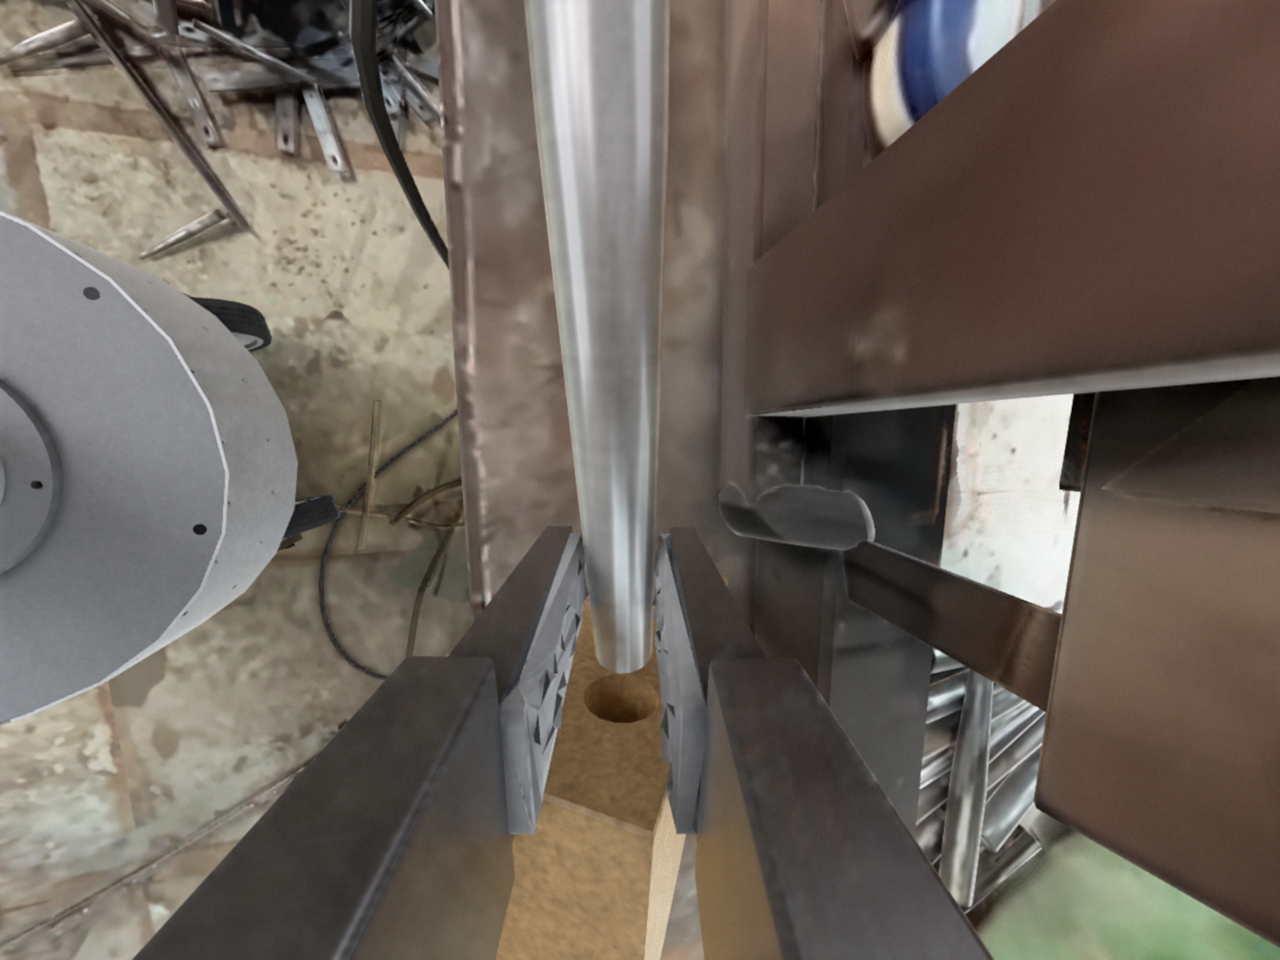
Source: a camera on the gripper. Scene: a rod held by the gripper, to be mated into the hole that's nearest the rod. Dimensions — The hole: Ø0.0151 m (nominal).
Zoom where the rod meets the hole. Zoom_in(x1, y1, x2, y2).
zoom_in(410, 380, 850, 820)
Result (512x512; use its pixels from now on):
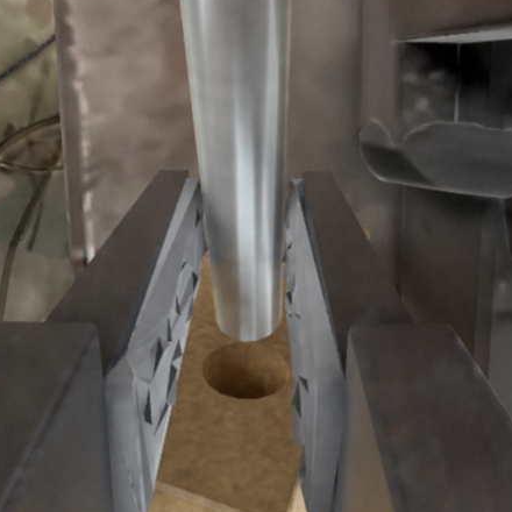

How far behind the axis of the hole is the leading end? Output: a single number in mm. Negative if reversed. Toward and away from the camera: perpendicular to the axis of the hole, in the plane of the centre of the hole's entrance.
-0.5

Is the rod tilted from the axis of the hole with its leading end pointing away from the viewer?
yes

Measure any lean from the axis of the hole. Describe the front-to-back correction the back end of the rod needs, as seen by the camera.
Leaning away from the camera

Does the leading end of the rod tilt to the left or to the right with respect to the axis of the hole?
right

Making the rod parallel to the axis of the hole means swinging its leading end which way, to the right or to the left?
left

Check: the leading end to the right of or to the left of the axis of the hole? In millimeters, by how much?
0.1 mm right
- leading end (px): [249, 320]
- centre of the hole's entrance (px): [245, 368]
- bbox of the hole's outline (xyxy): [202, 342, 289, 399]
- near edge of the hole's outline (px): [243, 399]
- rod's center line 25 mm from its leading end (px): [244, 196]
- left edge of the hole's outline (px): [201, 365]
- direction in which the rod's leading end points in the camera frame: [0.02, 0.92, 0.40]
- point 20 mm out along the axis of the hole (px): [253, 258]
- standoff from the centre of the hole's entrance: 9.1 mm
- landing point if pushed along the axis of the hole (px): [246, 370]
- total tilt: 18°
